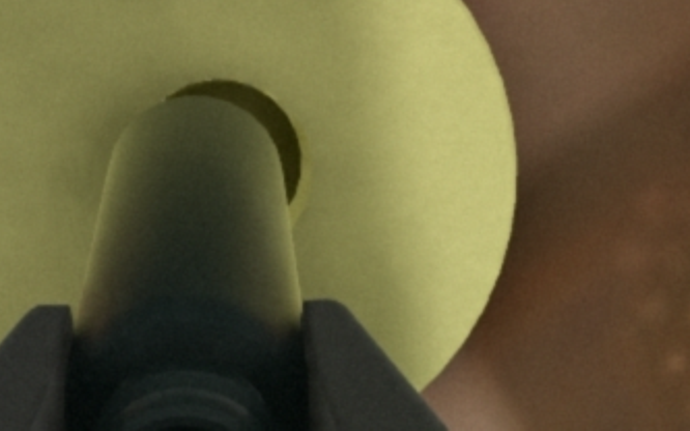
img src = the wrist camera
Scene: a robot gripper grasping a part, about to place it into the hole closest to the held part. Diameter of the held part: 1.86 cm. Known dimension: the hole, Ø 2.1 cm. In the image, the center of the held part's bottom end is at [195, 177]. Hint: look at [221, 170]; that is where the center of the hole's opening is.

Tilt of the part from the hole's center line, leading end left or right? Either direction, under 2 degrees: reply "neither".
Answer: neither

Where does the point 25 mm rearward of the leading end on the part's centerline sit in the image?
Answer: [192, 266]

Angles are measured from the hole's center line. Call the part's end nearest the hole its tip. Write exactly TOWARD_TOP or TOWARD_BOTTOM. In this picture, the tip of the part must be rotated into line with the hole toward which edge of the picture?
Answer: TOWARD_BOTTOM

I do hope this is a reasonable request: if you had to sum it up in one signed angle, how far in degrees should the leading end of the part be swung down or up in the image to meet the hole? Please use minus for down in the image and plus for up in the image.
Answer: -15°

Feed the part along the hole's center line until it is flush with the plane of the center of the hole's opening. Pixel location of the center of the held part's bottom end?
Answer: [195, 170]

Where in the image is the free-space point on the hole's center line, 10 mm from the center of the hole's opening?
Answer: [222, 175]

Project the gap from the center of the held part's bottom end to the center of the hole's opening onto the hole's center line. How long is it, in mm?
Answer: Unclear from nearly end-on: about 0 to 18 mm. A look from the side would help.

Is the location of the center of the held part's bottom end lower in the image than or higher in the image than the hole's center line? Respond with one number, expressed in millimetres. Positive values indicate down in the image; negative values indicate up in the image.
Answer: 0

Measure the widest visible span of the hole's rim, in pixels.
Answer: 184

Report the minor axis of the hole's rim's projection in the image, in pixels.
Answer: 182
